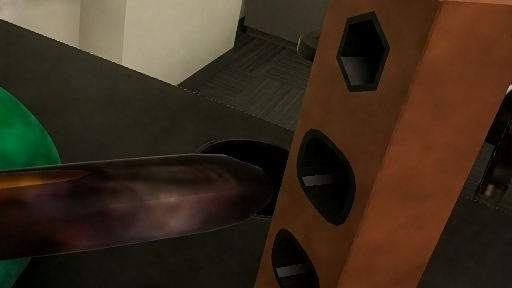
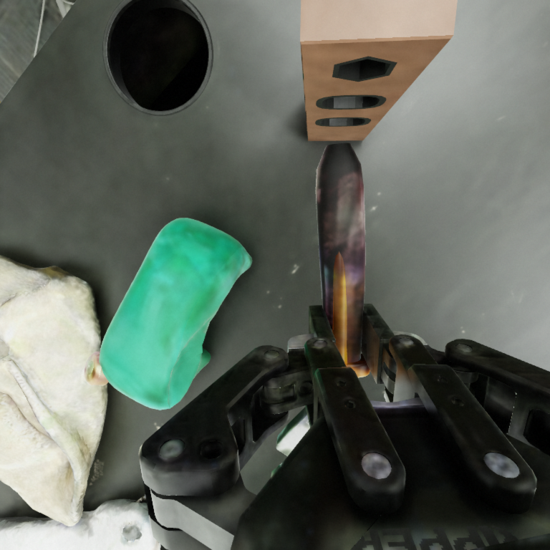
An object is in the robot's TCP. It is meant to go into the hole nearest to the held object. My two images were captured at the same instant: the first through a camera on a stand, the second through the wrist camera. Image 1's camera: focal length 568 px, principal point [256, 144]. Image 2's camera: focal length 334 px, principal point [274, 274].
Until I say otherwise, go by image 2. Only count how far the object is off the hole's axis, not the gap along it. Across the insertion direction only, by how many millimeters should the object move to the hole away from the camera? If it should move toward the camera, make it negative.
-3.6 mm

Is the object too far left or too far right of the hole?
left

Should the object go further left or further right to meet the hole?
right

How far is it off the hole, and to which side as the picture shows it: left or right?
4.1 mm to the left

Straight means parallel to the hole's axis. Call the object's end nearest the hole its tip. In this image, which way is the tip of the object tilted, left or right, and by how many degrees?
Left, 3.0 degrees

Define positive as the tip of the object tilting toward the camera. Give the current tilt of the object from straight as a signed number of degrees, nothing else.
-3.0
